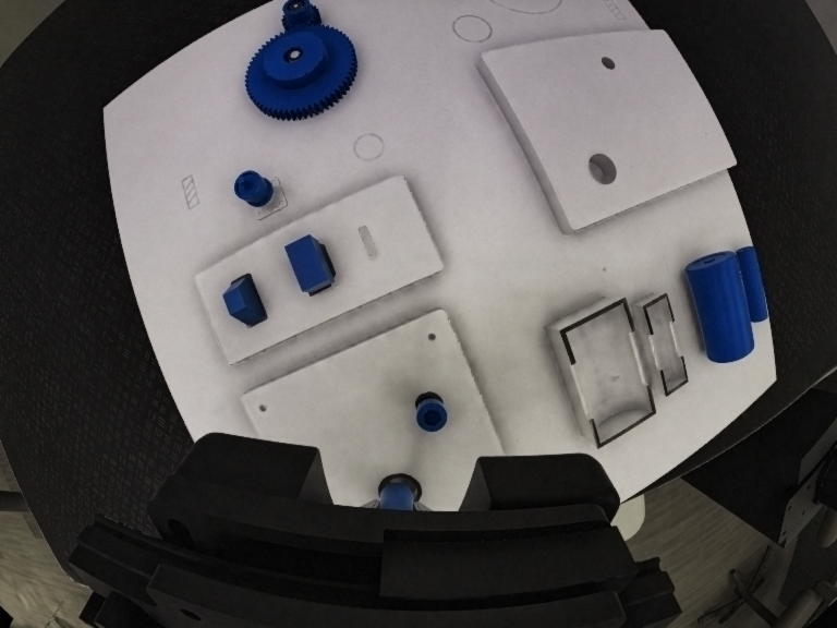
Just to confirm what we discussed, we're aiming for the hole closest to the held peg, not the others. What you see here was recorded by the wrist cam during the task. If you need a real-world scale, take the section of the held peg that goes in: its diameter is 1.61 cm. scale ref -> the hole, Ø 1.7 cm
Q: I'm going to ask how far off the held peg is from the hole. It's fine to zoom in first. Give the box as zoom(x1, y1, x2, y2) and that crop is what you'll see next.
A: zoom(340, 450, 450, 560)
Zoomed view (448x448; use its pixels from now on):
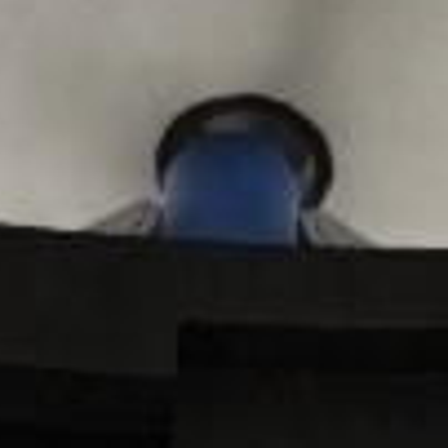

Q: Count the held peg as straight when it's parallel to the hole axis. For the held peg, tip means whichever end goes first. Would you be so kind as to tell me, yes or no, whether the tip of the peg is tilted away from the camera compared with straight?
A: Yes

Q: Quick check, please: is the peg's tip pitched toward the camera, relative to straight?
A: No

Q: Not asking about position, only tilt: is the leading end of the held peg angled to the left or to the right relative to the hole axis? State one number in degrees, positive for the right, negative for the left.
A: 0

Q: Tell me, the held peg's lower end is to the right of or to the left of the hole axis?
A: left

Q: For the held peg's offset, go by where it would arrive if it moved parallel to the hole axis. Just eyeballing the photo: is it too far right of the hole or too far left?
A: It's too far left.

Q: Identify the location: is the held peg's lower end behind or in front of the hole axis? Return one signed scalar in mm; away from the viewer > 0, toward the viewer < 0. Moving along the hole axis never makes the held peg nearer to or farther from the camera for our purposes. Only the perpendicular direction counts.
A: 0.2
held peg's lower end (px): [230, 190]
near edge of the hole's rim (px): [248, 111]
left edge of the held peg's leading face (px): [164, 186]
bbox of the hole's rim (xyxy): [175, 112, 314, 226]
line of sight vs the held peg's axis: 22°
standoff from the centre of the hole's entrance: 4.7 mm
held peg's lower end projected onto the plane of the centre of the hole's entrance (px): [232, 170]
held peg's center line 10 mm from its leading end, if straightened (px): [228, 233]
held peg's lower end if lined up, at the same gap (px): [244, 189]
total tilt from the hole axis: 10°
